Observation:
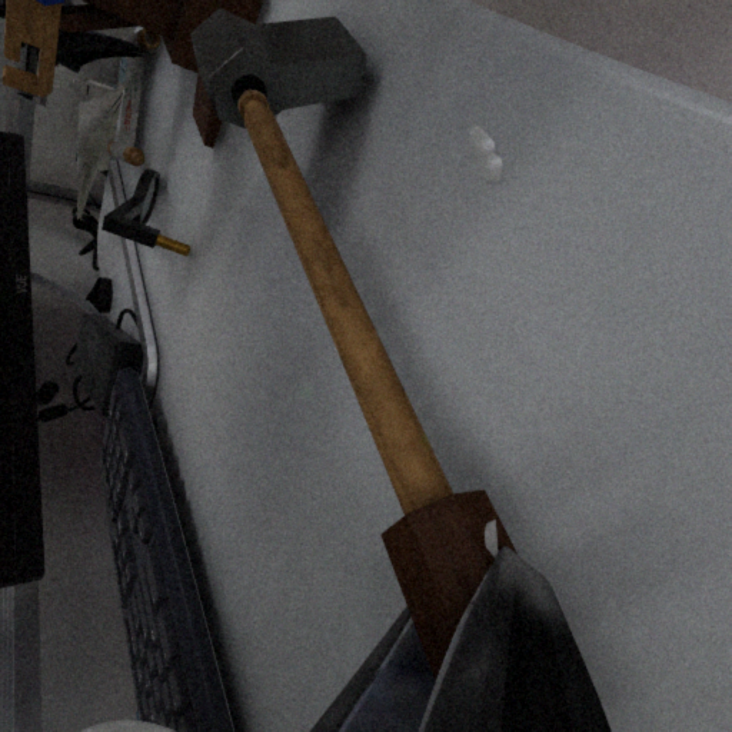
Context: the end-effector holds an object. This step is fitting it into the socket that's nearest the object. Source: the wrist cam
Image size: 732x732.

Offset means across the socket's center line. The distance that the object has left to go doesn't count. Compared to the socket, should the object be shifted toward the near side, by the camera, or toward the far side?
Toward the far side, 4 mm.
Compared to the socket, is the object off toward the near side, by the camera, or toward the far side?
Toward the near side, 4 mm.
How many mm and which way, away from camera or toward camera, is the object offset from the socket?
4 mm toward the camera.
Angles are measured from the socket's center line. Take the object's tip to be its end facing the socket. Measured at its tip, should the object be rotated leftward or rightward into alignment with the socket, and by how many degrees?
Leftward, 1.6°
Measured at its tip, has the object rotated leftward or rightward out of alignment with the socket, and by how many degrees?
Rightward, 1.6°
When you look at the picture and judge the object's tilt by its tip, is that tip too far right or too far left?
The tip is too far right.
